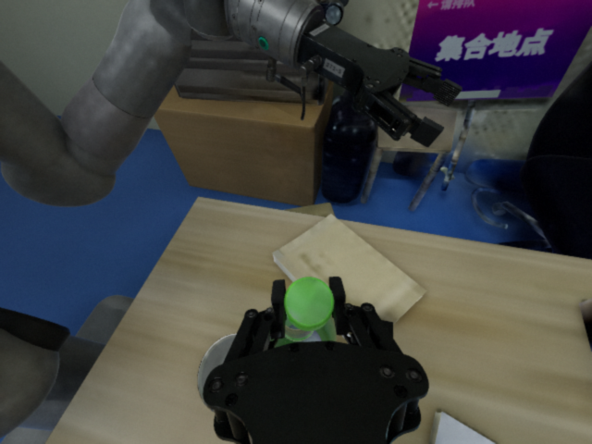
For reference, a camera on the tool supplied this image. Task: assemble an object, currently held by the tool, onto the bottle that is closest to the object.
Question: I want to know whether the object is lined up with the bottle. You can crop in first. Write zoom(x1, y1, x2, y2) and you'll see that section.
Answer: zoom(250, 260, 350, 360)
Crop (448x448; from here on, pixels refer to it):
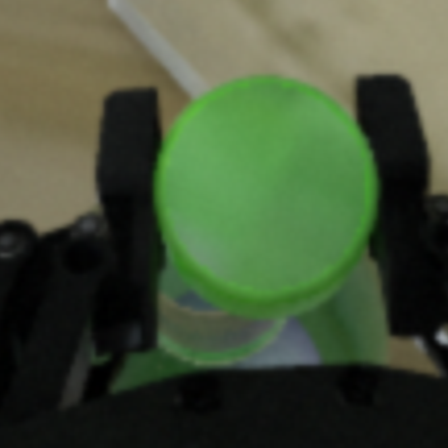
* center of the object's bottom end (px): (263, 206)
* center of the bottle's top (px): (211, 234)
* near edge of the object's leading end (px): (272, 320)
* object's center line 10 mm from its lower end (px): (263, 192)
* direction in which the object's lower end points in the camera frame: [0.05, 0.47, 0.88]
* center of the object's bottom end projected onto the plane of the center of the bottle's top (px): (264, 218)
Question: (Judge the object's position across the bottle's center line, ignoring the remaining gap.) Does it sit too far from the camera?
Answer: Yes.
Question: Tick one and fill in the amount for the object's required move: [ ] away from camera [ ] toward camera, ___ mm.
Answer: Toward camera, 1.9 mm
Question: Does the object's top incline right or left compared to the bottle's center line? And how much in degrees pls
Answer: 1 deg left
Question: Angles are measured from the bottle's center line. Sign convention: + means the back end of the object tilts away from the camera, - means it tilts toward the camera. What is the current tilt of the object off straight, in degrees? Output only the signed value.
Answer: -8
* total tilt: 8 deg
